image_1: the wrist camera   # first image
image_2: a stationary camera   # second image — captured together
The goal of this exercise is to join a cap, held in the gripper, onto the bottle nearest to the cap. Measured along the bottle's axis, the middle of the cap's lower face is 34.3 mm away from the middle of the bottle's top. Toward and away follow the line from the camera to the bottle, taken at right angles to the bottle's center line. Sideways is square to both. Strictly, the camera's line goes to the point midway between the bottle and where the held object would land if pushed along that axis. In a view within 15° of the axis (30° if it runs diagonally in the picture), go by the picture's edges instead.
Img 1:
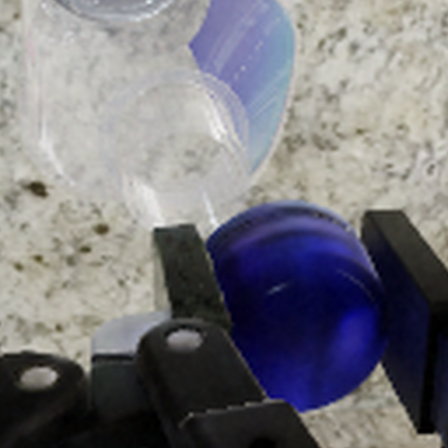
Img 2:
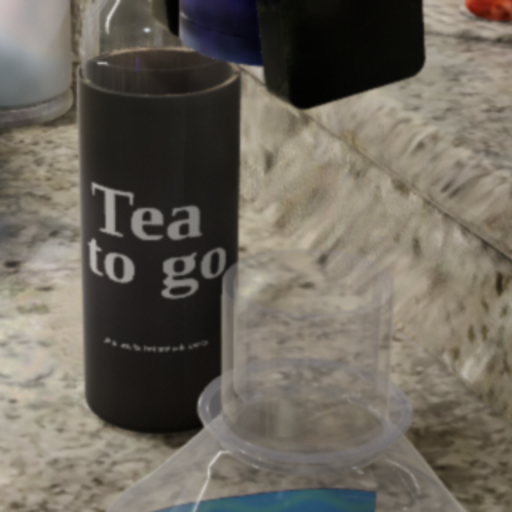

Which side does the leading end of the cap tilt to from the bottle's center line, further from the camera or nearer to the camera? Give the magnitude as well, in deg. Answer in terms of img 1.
0 deg
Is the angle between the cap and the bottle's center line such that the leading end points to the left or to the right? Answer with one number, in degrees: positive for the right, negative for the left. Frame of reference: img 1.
0
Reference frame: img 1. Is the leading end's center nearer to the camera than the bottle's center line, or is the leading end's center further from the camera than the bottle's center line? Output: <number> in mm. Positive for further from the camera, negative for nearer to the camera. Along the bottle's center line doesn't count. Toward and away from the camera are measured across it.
4.3
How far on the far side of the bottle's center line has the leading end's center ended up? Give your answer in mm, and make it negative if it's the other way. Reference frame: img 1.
4.3
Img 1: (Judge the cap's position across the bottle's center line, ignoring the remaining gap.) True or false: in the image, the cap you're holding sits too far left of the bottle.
False
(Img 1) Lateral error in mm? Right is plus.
9.9 mm
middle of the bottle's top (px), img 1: (187, 184)
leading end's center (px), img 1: (278, 279)
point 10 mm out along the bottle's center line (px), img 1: (194, 208)
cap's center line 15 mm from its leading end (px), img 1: (297, 330)
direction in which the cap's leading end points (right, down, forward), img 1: [-0.05, -0.46, 0.89]
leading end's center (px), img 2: (285, 35)
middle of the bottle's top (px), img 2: (308, 282)
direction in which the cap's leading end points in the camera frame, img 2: [0.01, 0.89, 0.45]
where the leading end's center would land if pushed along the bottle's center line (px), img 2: (279, 254)
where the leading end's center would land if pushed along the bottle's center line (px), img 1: (241, 185)
